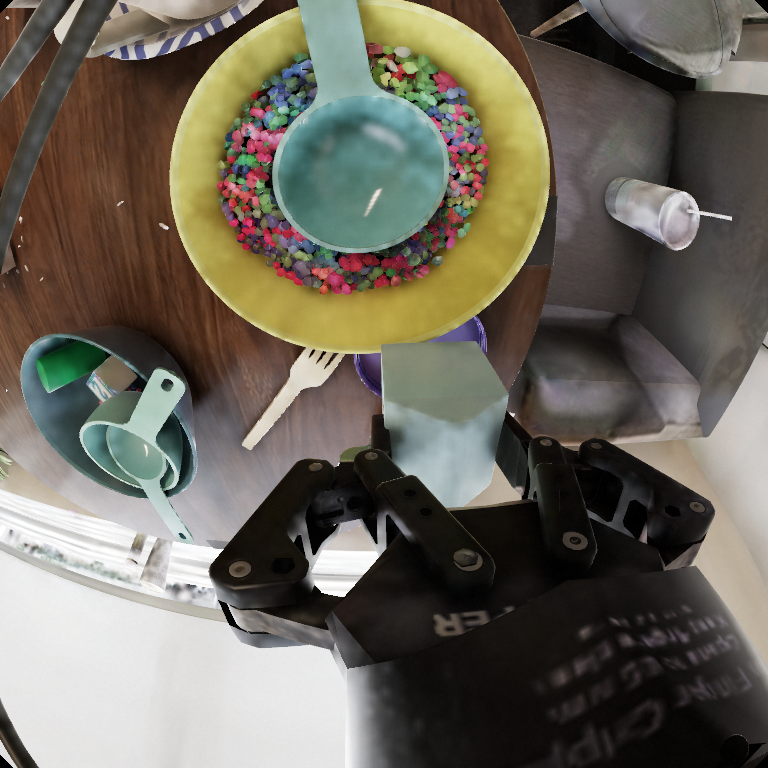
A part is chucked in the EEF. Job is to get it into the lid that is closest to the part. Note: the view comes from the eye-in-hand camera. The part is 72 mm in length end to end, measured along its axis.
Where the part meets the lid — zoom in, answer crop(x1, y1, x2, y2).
crop(210, 220, 590, 600)
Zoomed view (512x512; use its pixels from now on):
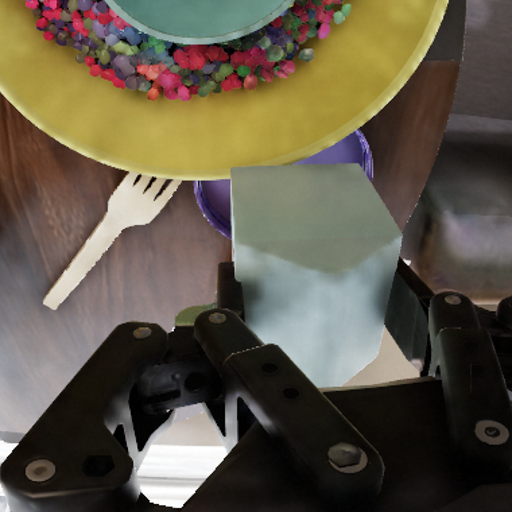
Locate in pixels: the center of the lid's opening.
(284, 182)
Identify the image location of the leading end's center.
(293, 221)
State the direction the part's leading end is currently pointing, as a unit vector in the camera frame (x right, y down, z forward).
[-0.04, -0.49, 0.87]
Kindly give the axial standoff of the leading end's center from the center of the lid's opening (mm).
54 mm
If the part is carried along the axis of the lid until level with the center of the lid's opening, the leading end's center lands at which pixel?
(279, 155)
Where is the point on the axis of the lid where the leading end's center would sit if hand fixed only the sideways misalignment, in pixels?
(298, 251)
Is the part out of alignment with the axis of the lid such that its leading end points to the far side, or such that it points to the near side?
far side
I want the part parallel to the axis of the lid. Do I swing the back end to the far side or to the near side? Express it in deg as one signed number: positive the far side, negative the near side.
7
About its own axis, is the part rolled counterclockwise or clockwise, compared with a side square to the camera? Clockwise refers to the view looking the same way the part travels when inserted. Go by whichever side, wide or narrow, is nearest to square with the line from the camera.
clockwise
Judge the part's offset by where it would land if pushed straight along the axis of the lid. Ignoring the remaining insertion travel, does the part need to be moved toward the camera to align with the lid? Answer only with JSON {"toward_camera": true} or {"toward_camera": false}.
{"toward_camera": false}
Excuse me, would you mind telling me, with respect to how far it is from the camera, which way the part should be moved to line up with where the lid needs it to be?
Farther from the camera
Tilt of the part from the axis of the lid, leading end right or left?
left
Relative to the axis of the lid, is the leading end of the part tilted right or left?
left
